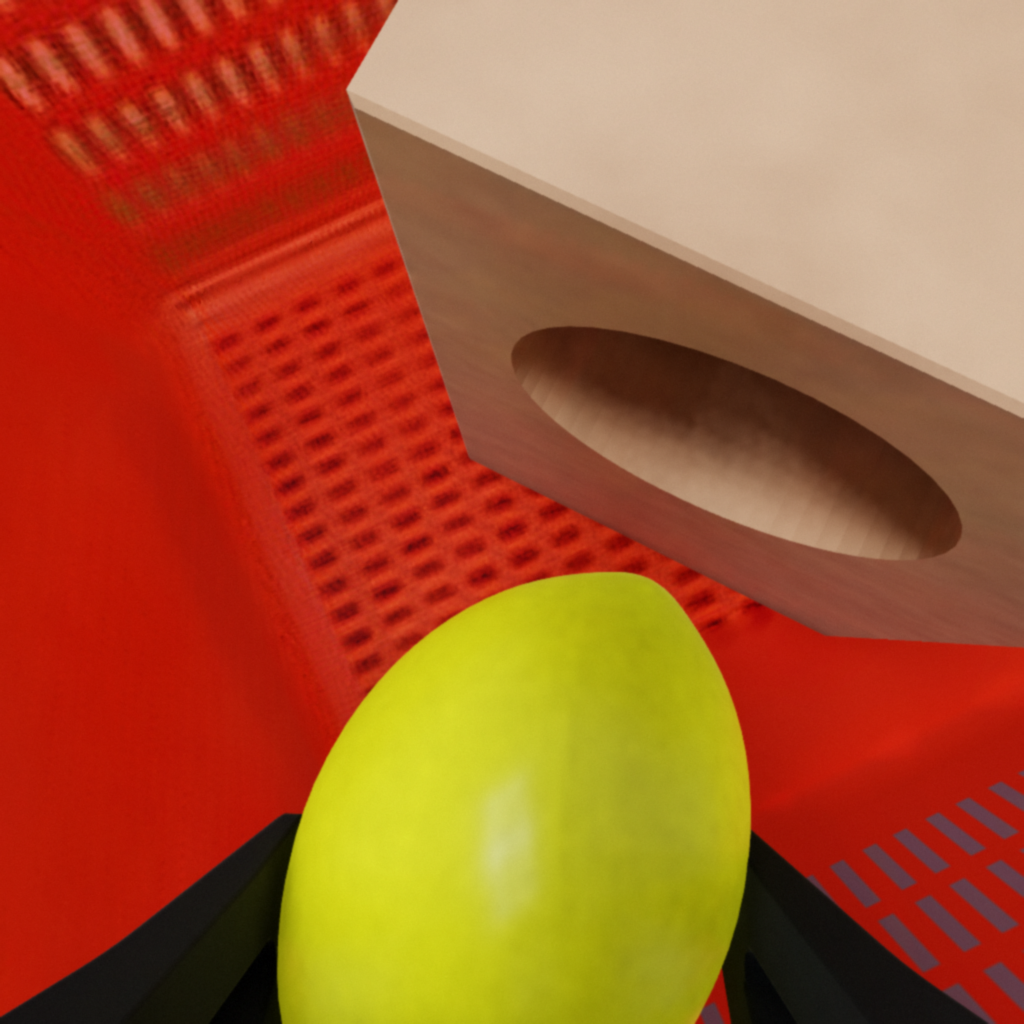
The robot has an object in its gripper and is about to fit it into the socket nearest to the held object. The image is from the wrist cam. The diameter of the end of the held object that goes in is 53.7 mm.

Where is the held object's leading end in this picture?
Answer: [650, 578]
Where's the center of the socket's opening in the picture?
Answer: [713, 456]
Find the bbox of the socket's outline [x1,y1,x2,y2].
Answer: [511, 327, 961, 559]
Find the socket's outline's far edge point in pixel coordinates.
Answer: [690, 503]
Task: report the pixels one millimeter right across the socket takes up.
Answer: 8.0
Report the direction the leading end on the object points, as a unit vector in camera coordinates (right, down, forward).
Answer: [0.45, -0.89, 0.02]
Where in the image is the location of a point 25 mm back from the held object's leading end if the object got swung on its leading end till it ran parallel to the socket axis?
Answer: [564, 756]
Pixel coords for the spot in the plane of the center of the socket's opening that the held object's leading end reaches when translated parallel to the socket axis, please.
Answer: [706, 462]
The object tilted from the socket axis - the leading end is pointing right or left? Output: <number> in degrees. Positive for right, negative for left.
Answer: 0
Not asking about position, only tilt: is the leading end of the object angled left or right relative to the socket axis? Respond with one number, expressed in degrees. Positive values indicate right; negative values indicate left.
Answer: 0
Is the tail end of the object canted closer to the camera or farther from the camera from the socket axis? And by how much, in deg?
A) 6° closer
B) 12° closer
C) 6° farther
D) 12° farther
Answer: C
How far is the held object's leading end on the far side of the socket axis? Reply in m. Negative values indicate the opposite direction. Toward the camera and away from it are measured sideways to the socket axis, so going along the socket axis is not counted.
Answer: 0.0037
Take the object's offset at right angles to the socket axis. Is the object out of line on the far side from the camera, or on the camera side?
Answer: On the far side from the camera, 3.7 mm.
